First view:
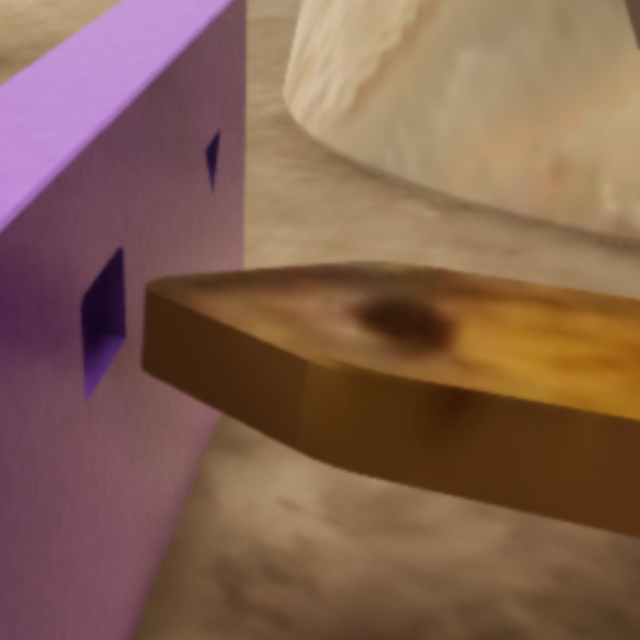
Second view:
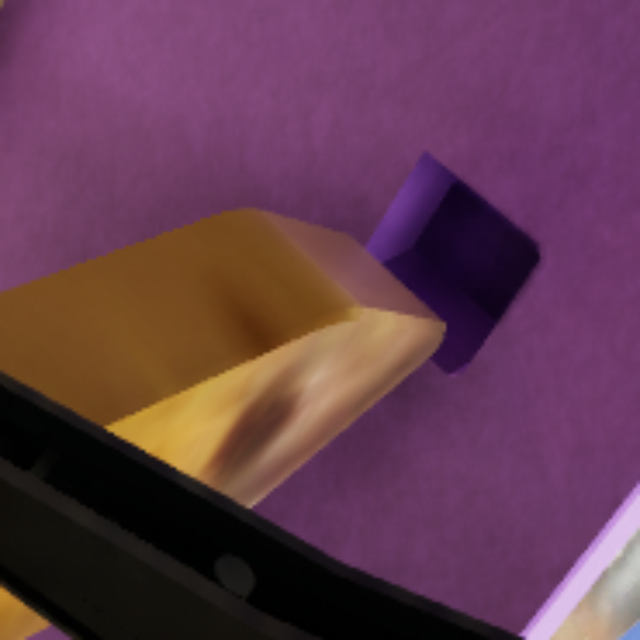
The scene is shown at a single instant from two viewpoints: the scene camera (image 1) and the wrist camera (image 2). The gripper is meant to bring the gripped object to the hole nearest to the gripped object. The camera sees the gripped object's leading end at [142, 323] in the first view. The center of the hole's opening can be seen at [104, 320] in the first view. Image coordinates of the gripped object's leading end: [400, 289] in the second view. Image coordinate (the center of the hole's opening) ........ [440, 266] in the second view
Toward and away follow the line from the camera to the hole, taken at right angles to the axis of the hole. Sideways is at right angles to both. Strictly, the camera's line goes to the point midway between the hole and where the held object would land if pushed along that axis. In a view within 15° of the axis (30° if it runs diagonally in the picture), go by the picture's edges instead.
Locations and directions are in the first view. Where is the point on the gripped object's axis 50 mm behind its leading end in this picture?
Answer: [589, 402]

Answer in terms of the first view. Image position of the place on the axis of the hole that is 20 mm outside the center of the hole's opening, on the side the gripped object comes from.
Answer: [260, 344]

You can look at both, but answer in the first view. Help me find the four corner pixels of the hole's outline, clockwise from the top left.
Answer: [123, 241], [126, 337], [85, 404], [80, 299]

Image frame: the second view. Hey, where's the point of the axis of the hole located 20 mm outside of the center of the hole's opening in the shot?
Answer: [334, 322]

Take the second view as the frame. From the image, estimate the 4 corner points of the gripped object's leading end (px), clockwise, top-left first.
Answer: [358, 231], [457, 322], [442, 348], [344, 256]

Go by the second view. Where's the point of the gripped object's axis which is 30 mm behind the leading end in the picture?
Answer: [200, 380]

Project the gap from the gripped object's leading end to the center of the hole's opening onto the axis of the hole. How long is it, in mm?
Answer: 4.5 mm

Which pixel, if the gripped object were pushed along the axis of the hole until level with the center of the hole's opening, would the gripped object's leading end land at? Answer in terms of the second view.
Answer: [422, 277]

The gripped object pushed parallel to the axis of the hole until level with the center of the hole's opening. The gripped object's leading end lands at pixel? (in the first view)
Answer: [110, 318]

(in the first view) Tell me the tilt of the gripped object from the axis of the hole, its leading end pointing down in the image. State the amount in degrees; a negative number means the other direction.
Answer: -1

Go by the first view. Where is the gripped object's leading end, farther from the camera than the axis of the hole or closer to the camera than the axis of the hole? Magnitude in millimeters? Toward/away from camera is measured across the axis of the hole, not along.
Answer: Farther, 2.6 mm

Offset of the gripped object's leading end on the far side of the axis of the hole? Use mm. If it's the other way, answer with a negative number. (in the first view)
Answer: 2.6

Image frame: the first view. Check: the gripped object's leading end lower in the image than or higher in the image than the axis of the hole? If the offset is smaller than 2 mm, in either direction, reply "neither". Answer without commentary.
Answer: neither

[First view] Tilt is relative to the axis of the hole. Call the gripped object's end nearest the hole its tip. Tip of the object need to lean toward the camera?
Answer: No

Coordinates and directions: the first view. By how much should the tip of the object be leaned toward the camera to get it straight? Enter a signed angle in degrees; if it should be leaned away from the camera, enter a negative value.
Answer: -5°

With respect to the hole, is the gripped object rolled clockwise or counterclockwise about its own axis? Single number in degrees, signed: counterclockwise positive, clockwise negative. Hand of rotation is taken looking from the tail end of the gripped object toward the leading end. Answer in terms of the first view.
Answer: 1
